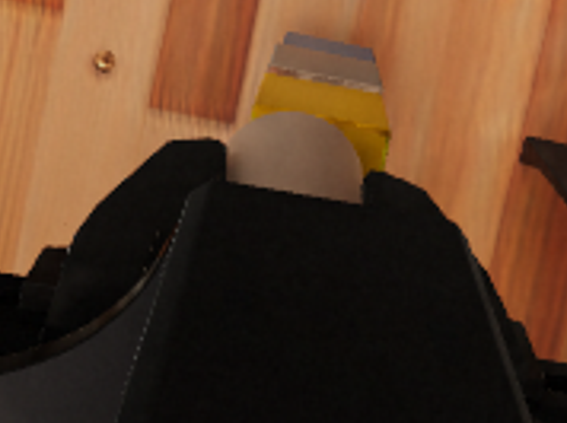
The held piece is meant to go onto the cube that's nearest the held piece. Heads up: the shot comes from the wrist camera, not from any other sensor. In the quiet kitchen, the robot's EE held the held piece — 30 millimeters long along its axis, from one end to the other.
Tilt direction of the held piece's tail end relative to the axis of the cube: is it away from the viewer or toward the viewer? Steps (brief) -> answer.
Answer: If it were straight, the held piece would be seen about 22° from end-on
It's seen about 31° from end-on
Its tail end leans 31 - 22 = 9° away from the viewer, so its leading end points toward the viewer
So: away
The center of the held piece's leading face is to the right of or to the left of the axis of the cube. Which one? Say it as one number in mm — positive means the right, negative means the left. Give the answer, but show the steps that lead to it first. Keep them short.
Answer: Leading end at (289, 176), cube at (310, 184)
Gap along the axis ≈ 4.9 mm
Pushed straight on, it lands at (290, 167)
Its miss has a component of 21.3 px to the left
Scale that way ≈ 4.83 px/mm
Offset = 21.3 / 4.83 = 4.4 mm
So: -4.4
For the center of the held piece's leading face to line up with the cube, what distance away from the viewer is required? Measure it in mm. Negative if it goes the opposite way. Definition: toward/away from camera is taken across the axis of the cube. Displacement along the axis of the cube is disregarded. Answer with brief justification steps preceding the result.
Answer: Leading end at (289, 176), cube at (310, 184)
Gap along the axis ≈ 4.9 mm
Pushed straight on, it lands at (290, 167)
Its miss has a component of 15.4 px toward the viewer
Scale that way ≈ 4.71 px/mm
Offset = 15.4 / 4.71 = 3.3 mm
So: +3.3
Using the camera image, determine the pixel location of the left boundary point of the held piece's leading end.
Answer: (216, 171)
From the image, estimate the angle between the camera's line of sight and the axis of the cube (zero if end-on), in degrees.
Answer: 22 degrees
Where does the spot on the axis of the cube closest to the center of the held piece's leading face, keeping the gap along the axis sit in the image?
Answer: (309, 193)
